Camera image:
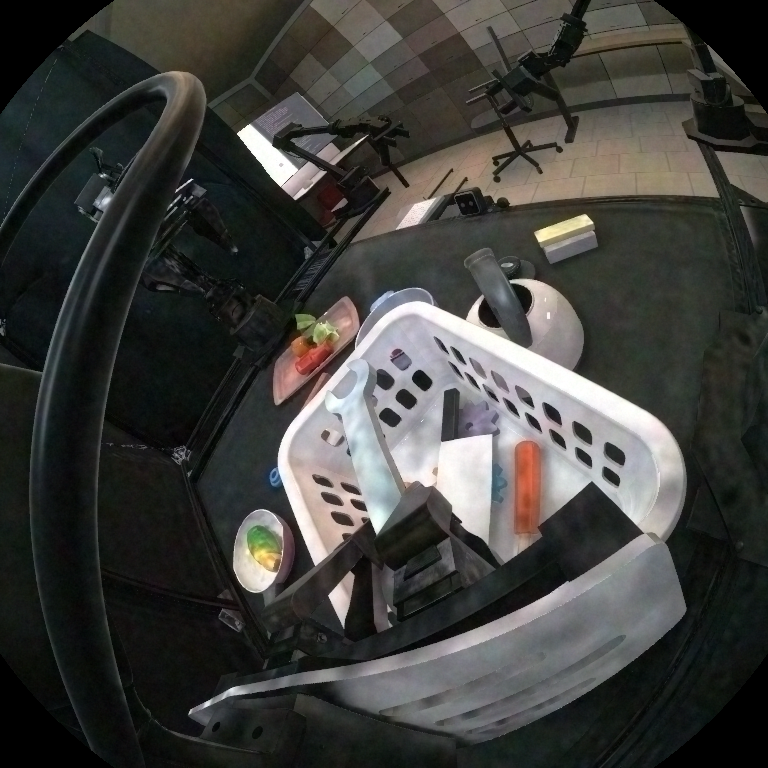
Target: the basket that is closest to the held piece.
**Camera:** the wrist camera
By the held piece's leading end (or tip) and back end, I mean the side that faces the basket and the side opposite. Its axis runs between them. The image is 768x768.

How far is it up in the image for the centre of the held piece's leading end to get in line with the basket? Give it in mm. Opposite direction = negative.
8
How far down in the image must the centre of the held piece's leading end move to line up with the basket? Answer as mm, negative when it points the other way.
-8
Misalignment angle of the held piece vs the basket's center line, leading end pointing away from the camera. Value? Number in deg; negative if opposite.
-4
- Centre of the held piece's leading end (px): [383, 460]
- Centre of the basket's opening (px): [411, 462]
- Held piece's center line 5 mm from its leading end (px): [377, 457]
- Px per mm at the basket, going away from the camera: 1.2
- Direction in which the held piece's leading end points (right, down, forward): [0.65, 0.49, 0.58]
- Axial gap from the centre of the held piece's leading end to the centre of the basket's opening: 24 mm
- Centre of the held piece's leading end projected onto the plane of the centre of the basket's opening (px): [406, 473]
